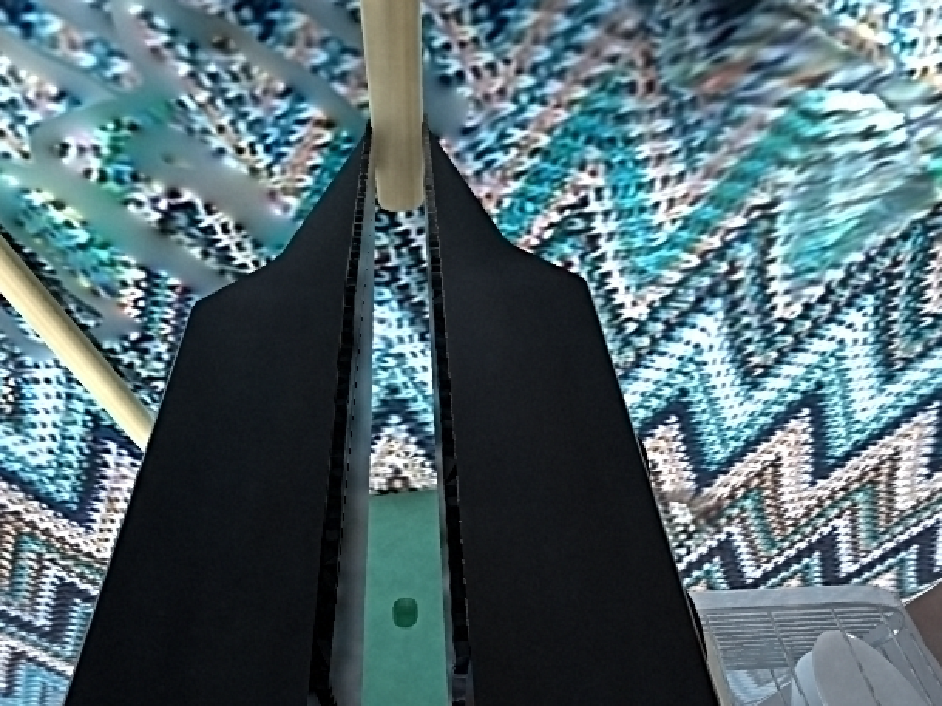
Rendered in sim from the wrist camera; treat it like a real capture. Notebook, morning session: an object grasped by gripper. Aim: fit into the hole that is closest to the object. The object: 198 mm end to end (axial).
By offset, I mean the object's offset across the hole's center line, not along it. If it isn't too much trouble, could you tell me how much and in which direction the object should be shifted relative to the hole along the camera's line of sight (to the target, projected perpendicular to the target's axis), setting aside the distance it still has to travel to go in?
7 mm away from the camera

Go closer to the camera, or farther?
Farther.

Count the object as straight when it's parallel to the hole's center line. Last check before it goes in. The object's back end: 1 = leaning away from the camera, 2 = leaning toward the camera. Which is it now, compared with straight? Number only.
2

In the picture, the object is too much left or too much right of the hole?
Too much right

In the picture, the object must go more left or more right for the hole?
More left

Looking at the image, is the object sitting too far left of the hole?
No
